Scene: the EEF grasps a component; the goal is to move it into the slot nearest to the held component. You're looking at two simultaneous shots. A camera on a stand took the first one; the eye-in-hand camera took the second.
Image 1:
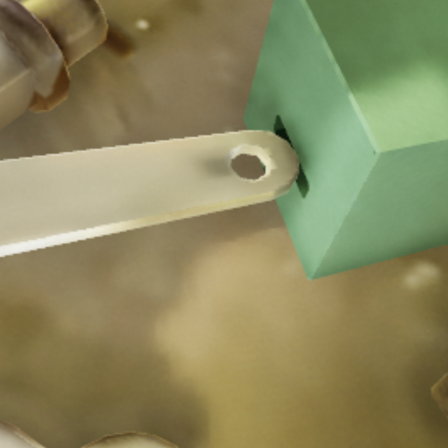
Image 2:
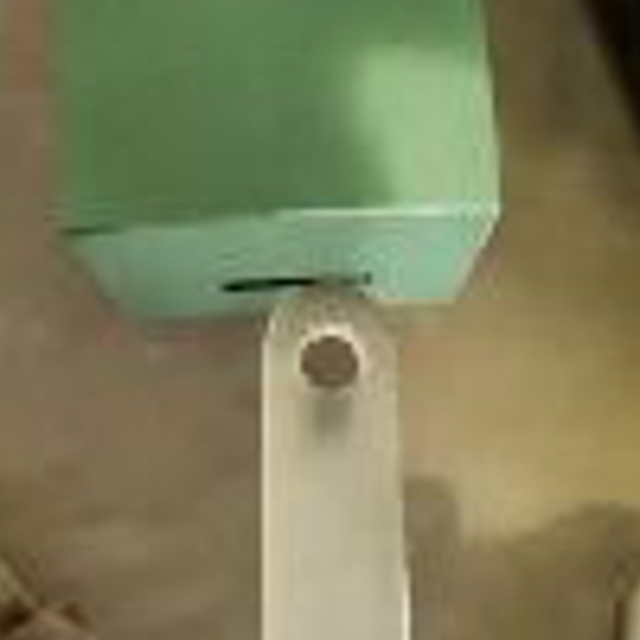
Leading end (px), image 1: (296, 158)
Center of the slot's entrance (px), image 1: (290, 156)
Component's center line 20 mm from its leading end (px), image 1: (197, 174)
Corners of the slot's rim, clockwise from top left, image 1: (278, 112), (310, 186), (303, 200), (273, 128)
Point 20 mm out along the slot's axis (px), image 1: (195, 173)
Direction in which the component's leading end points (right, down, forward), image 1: [0.94, -0.16, 0.31]
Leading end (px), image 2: (327, 281)
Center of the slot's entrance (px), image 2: (297, 282)
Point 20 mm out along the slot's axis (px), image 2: (306, 441)
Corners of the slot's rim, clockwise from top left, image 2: (219, 282), (374, 274), (372, 283), (223, 291)
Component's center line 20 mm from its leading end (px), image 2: (331, 445)
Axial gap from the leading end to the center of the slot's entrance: 1 mm
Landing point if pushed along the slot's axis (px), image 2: (326, 273)
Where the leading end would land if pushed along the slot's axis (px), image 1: (301, 157)
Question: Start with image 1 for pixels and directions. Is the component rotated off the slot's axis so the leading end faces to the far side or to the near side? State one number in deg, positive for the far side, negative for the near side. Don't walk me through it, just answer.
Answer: -1
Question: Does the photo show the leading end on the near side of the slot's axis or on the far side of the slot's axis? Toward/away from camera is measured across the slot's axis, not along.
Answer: Near side
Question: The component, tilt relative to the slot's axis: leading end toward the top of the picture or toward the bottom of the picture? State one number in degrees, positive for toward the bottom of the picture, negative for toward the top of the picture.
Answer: 1
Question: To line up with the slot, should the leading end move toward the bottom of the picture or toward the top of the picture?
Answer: Up
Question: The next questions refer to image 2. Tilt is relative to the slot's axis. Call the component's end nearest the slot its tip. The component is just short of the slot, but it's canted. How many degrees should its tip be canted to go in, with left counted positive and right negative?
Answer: +2°
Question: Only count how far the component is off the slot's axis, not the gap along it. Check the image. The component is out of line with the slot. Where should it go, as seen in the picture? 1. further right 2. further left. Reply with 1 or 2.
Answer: 2
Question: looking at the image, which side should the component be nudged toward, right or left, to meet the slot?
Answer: left
